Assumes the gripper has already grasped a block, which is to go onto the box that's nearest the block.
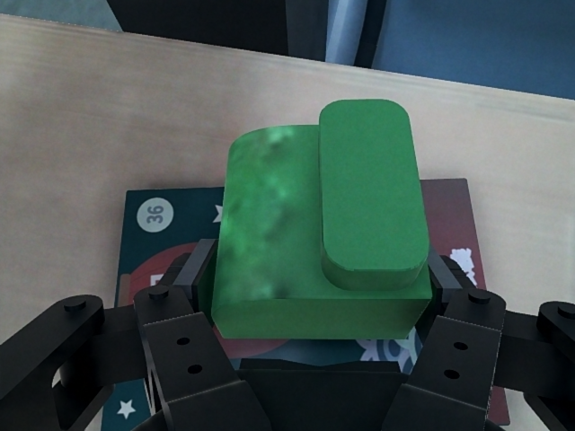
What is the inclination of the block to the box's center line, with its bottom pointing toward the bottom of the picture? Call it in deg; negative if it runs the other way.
12

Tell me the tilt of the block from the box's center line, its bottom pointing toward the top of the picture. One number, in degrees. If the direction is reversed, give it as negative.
-12

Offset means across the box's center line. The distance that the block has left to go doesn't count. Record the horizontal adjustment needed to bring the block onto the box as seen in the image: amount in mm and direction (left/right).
6 mm left

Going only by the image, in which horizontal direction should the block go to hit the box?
Leftward

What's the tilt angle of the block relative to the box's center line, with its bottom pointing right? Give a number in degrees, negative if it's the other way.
0

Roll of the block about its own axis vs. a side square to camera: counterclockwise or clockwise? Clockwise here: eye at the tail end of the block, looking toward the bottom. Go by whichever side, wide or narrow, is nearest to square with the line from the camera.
counterclockwise

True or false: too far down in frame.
False

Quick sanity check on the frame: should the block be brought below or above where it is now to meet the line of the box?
Below

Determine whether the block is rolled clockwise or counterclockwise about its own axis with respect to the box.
clockwise

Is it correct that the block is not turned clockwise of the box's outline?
No
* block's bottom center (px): [312, 256]
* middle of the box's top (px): [297, 295]
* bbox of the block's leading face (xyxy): [222, 187, 406, 340]
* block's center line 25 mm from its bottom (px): [313, 223]
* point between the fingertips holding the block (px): [313, 267]
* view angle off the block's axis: 26°
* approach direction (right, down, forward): [0.04, 0.33, 0.94]
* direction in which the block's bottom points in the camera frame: [0.04, 0.52, 0.85]

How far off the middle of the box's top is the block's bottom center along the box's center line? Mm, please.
Can't tell exactly from nearly end-on: probably 4 to 23 mm. A look from the side would help.
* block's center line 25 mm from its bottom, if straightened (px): [313, 237]
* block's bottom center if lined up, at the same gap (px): [297, 290]
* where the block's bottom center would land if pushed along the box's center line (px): [312, 263]
